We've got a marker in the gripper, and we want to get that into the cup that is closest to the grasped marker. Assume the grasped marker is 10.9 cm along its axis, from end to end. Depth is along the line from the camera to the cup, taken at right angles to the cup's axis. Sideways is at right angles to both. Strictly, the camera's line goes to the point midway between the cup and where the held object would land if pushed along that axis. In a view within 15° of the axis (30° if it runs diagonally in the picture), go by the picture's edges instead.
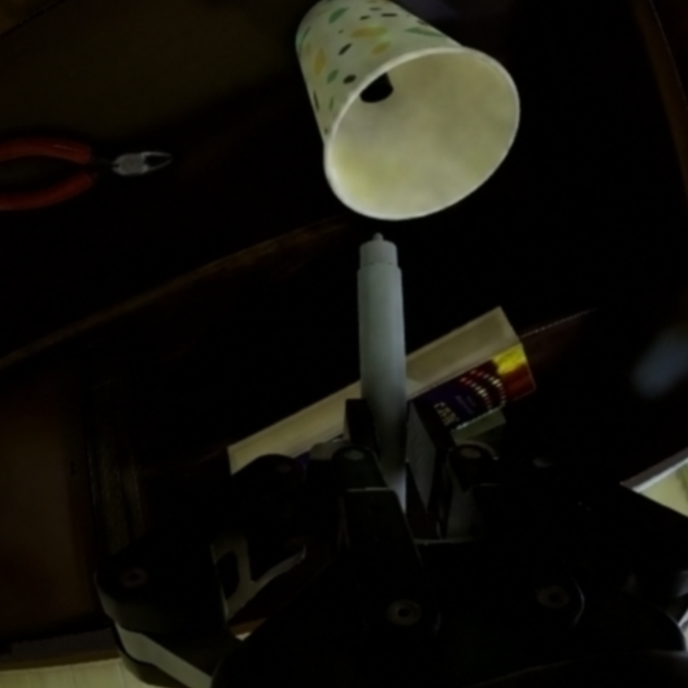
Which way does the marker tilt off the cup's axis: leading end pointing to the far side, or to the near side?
Near side
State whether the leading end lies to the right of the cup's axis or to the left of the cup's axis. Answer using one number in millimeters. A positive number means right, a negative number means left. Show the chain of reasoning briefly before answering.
Leading end at (377, 233), cup at (428, 142)
Gap along the axis ≈ 30.8 mm
Pushed straight in, it lands at (352, 183)
Its miss has a component of 87.2 px left
Scale that way ≈ 2.39 px/mm
Offset = 87.2 / 2.39 = 36.5 mm
Answer: -36.5
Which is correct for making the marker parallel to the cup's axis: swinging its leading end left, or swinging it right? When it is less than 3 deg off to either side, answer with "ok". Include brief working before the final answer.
Leading end at (377, 233)
50 mm back along its center line: (382, 361)
If it were straight, that would be at (428, 340)
The difference has a component of 53.3 px left
At about 2.93 px/mm, that's 53.3 / 2.93 = 18.2 mm
Its back end leans asin(18.2 / 50) = 21° that way, so its leading end points right
Answer: Left
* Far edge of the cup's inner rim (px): (456, 199)
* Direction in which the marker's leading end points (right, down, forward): [0.00, -0.96, 0.27]
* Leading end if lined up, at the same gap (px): (461, 189)
